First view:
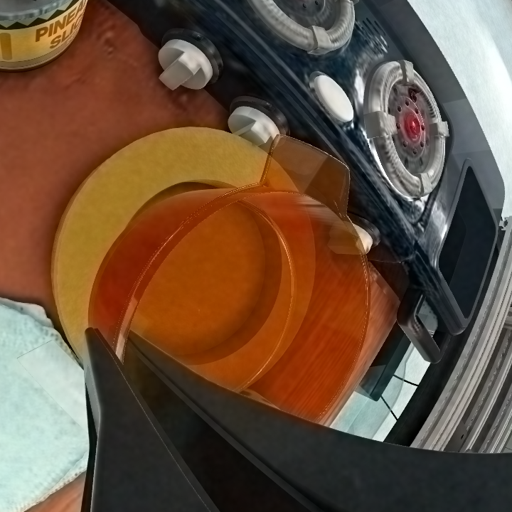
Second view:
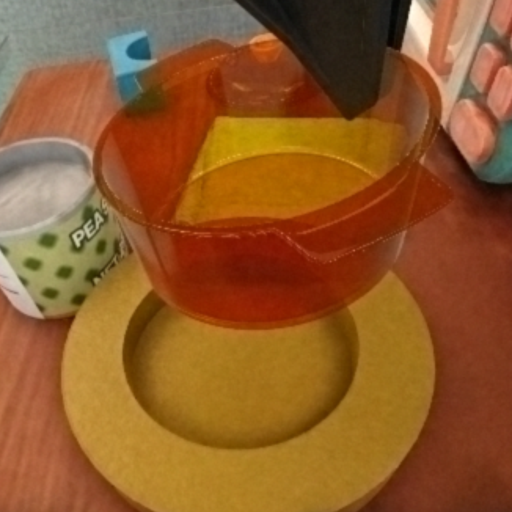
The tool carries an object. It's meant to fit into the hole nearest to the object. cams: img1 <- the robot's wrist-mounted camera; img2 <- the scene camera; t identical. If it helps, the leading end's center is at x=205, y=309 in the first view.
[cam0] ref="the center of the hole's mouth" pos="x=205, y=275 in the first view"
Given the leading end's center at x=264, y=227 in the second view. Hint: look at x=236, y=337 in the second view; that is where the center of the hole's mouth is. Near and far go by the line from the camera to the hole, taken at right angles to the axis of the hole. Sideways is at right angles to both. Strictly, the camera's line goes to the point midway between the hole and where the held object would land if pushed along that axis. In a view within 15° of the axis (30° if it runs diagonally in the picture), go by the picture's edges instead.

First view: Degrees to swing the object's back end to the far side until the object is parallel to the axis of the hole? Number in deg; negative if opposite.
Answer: -5
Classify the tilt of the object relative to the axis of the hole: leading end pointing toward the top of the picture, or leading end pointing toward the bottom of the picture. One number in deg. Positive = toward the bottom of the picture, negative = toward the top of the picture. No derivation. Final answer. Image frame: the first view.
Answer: -2
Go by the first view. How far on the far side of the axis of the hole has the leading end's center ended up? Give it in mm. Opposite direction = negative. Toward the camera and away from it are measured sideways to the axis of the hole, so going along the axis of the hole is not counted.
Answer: -15.2
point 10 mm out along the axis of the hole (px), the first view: x=216, y=278
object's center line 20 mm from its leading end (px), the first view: x=237, y=328
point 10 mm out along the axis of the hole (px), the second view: x=234, y=321
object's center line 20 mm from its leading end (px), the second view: x=258, y=174
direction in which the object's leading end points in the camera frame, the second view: [0.23, 0.58, 0.78]
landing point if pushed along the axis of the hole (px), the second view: x=264, y=302
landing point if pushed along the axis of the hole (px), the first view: x=167, y=289
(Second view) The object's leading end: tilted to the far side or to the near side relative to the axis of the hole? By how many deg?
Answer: 1° to the near side
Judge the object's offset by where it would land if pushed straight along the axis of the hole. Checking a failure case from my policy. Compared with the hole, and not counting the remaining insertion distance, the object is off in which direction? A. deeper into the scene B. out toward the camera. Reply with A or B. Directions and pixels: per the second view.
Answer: A
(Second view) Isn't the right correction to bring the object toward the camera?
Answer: Yes
